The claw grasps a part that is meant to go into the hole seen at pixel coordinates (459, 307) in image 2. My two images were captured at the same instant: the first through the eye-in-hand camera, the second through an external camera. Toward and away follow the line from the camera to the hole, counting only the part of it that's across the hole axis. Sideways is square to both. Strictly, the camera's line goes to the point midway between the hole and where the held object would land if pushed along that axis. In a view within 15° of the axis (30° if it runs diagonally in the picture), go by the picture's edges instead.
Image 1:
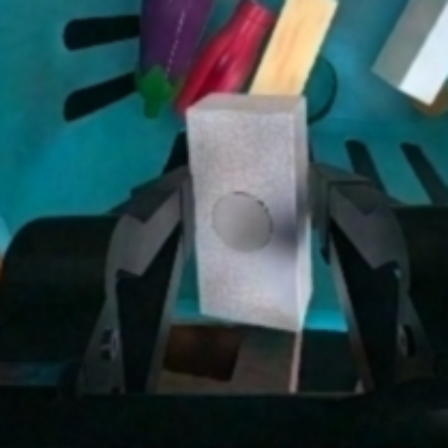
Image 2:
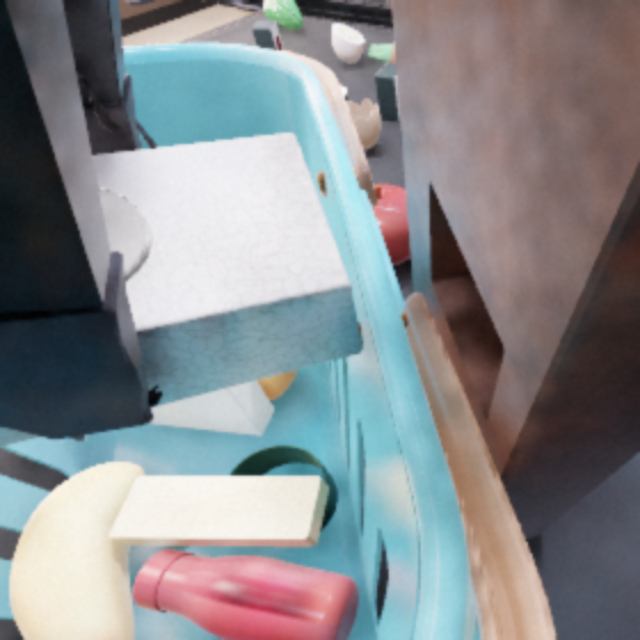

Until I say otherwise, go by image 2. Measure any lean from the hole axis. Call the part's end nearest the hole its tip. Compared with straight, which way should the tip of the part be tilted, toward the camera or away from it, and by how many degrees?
Toward the camera, 4°
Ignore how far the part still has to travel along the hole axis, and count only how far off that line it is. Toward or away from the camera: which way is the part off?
Away from the camera
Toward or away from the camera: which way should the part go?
Toward the camera
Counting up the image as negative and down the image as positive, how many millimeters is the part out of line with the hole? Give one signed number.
-13.0 mm
